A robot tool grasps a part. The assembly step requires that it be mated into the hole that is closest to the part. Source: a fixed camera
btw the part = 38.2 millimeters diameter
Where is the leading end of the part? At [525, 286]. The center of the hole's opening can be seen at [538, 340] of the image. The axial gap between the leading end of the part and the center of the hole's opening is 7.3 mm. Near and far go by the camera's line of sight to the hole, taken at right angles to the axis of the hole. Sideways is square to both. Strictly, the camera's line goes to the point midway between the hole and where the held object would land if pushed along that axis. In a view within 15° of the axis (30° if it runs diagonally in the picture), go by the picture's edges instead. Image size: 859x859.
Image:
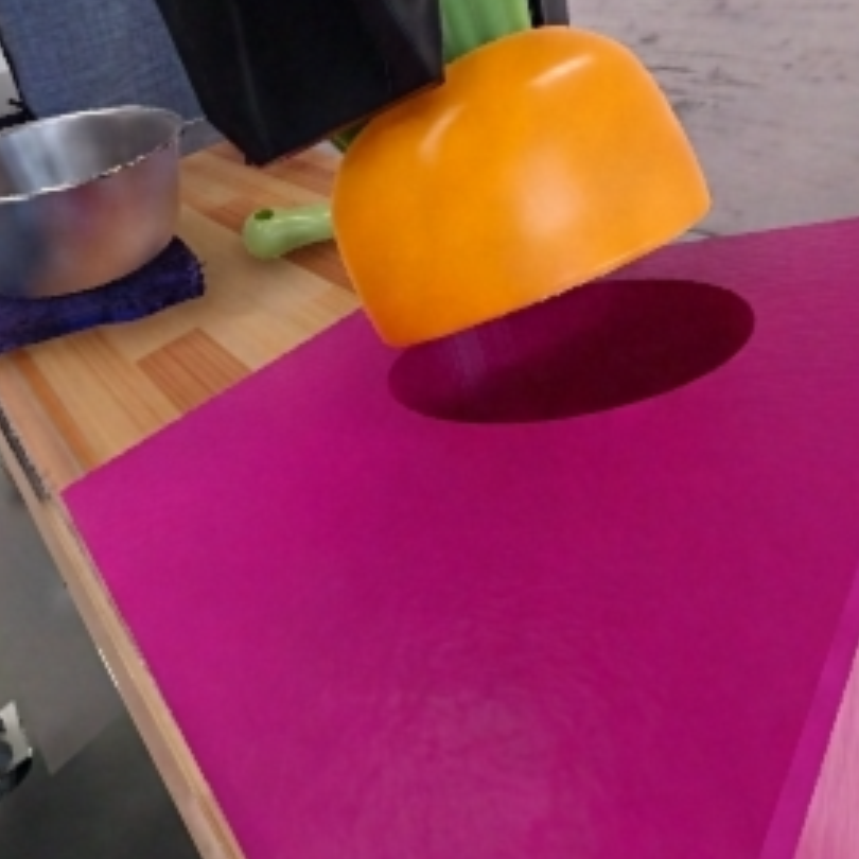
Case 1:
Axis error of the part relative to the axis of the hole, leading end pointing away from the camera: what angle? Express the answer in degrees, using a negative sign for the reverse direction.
-10.9
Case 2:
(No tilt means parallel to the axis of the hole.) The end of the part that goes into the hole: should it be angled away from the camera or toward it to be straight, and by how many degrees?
Away from the camera, 10.9°
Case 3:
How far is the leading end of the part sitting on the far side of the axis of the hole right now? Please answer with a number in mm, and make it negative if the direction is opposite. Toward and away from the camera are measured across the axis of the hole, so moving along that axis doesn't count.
0.8
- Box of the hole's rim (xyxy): [387, 278, 754, 424]
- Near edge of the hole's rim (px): [560, 419]
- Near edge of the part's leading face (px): [525, 309]
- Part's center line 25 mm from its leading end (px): [437, 110]
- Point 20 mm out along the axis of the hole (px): [496, 190]
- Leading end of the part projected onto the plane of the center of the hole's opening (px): [540, 338]
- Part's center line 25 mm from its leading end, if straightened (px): [469, 85]
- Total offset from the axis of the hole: 0.8 mm
